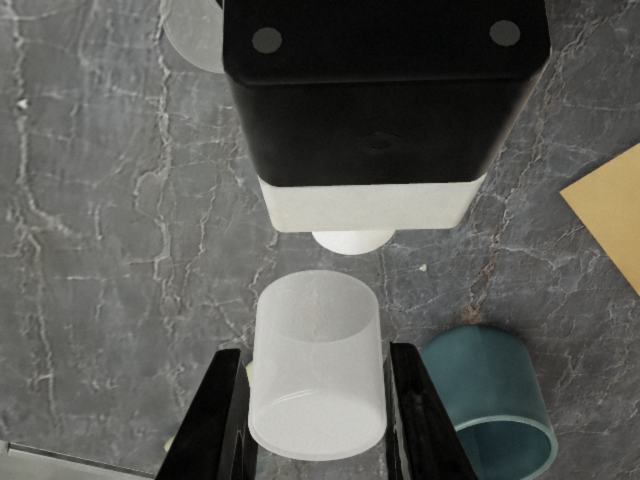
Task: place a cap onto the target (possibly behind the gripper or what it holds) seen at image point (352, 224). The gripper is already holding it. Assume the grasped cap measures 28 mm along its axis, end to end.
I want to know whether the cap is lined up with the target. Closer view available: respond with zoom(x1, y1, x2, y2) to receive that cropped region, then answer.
zoom(150, 150, 480, 480)
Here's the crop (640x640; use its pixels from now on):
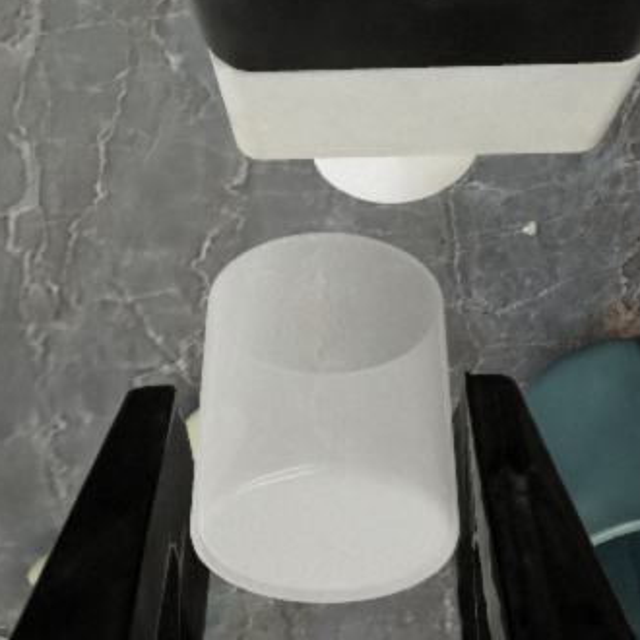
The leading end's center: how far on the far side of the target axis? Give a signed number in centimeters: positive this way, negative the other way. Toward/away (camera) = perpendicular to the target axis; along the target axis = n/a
-0.06
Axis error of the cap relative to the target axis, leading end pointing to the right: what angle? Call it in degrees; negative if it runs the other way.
0
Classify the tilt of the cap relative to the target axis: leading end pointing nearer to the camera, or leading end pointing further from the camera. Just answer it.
Nearer
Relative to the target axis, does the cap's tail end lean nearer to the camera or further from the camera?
Further
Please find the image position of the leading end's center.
(325, 308)
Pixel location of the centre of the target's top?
(392, 144)
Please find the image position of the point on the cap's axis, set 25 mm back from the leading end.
(324, 519)
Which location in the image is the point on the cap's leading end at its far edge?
(329, 376)
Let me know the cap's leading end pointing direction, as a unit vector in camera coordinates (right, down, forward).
[0.00, -0.72, 0.69]
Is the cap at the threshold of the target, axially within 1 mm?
No
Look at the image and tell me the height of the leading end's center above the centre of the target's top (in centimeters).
3.02 cm
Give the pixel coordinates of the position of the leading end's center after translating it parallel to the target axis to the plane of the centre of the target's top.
(327, 142)
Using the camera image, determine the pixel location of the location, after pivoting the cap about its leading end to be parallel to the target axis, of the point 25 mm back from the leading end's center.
(324, 498)
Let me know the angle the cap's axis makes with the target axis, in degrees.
8 degrees
